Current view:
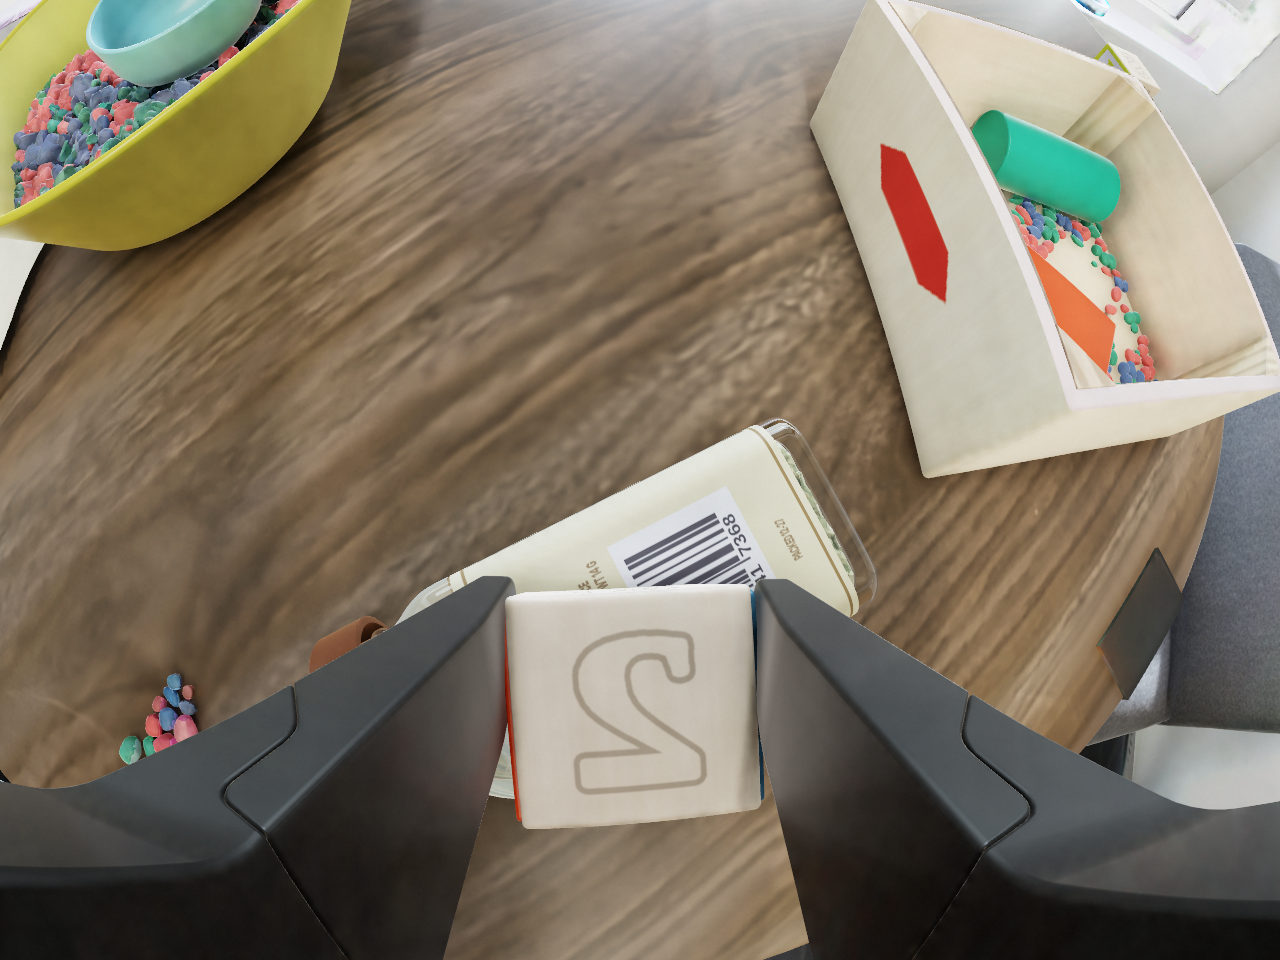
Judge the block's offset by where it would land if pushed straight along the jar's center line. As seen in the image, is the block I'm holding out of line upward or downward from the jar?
downward
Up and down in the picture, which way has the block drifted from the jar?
Down
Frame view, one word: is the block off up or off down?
down
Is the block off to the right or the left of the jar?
It's off to the left.
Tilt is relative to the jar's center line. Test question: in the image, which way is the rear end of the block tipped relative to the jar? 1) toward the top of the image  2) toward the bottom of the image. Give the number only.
2
